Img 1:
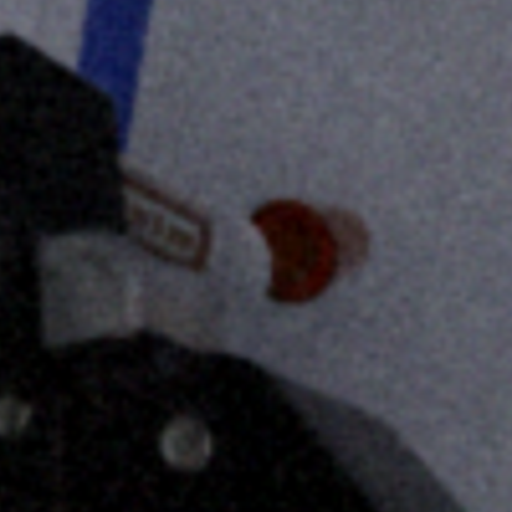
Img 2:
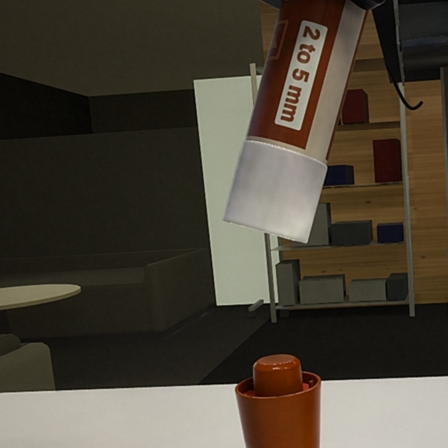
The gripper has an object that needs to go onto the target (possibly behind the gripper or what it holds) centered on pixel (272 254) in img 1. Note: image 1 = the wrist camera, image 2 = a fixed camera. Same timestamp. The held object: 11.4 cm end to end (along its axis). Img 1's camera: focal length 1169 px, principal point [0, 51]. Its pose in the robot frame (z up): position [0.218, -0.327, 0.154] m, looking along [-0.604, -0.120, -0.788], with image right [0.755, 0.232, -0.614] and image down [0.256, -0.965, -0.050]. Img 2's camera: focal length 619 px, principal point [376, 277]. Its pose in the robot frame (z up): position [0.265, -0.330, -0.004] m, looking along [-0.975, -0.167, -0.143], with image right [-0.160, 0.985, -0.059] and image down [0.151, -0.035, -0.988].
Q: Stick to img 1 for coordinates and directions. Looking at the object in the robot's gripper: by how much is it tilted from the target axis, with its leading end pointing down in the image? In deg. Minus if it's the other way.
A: 20
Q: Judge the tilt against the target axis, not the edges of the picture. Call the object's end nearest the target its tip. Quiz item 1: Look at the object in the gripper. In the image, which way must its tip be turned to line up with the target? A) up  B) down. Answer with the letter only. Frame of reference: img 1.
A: A
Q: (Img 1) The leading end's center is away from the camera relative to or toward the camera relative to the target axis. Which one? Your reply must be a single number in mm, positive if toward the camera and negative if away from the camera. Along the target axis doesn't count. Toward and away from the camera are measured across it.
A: 4
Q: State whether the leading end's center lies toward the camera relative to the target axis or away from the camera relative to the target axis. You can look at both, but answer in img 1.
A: toward
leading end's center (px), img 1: [220, 271]
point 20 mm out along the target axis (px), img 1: [220, 265]
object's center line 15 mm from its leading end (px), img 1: [168, 246]
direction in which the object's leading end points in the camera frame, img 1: [0.63, 0.38, 0.68]
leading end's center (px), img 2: [264, 232]
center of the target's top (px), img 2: [276, 359]
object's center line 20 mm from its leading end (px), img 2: [290, 138]
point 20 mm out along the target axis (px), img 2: [268, 269]
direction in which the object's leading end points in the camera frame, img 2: [-0.27, 0.96, 0.02]
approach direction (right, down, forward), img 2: [0.06, 0.99, 0.14]
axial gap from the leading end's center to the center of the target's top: 28 mm
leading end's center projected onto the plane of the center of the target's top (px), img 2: [275, 364]
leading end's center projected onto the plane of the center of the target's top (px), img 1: [295, 255]
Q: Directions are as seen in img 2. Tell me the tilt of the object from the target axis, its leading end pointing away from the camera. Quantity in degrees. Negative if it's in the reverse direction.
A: -3
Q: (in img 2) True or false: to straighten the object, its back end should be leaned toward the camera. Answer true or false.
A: true
